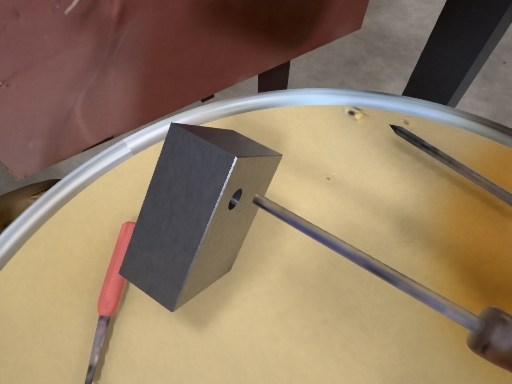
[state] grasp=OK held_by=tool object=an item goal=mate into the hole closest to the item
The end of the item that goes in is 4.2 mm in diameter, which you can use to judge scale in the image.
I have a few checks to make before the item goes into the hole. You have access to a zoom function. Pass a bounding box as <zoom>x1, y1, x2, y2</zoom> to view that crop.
<zoom>200, 140, 330, 270</zoom>
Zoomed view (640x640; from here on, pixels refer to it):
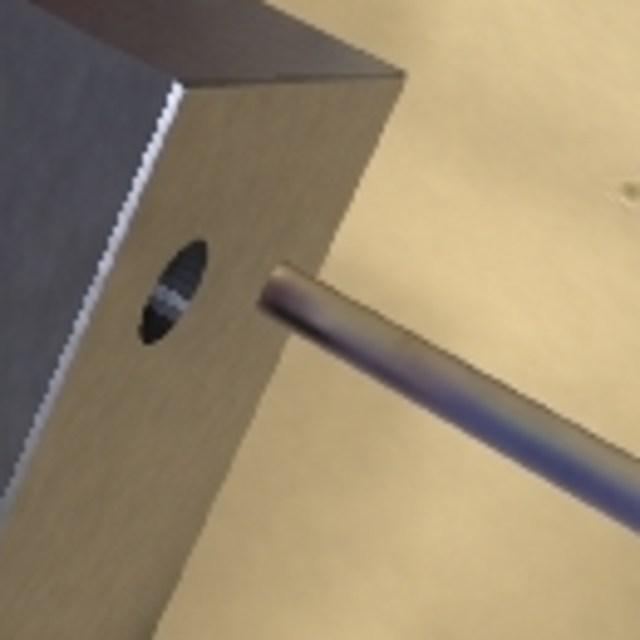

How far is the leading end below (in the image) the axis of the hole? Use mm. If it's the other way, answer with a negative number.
-3.7

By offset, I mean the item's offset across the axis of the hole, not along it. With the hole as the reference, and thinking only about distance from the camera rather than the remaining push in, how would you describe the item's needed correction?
Further from the camera

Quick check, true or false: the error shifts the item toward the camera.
True

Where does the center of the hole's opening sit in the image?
(174, 291)

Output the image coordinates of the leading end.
(272, 287)

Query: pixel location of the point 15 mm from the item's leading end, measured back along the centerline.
(459, 394)

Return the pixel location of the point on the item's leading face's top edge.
(287, 262)

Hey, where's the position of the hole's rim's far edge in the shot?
(191, 300)

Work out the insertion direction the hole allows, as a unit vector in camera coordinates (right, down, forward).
[-0.84, -0.46, 0.29]

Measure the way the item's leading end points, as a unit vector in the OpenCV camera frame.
[-0.83, -0.47, 0.29]

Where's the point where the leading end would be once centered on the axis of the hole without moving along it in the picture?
(257, 339)

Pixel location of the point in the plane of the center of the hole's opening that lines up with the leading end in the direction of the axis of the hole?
(187, 239)
